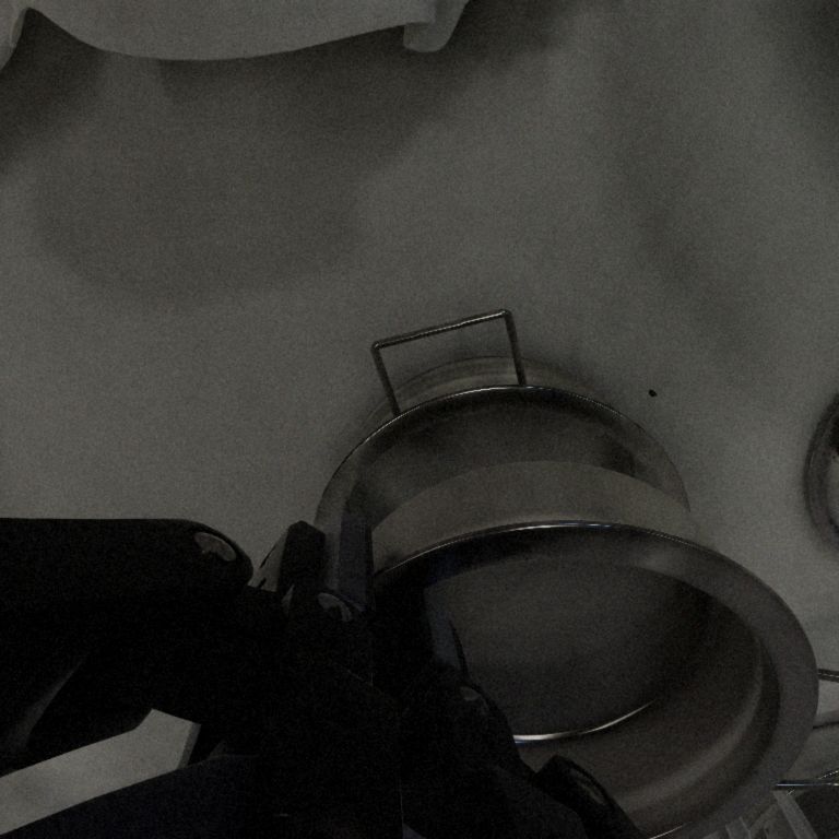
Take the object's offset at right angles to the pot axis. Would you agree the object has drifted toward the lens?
Yes
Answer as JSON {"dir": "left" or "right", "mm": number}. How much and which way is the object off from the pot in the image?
{"dir": "right", "mm": 4}
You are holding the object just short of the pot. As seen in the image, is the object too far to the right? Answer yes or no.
Yes
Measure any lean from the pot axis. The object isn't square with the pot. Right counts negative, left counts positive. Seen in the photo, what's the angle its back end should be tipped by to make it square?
-3°
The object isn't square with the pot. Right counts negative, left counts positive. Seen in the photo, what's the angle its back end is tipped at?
3°
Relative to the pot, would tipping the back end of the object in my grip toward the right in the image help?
Yes
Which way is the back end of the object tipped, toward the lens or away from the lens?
Away from the lens
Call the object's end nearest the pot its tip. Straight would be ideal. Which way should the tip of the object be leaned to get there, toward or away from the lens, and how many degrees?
Away from the lens, 2°
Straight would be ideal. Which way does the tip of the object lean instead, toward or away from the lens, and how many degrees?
Toward the lens, 2°
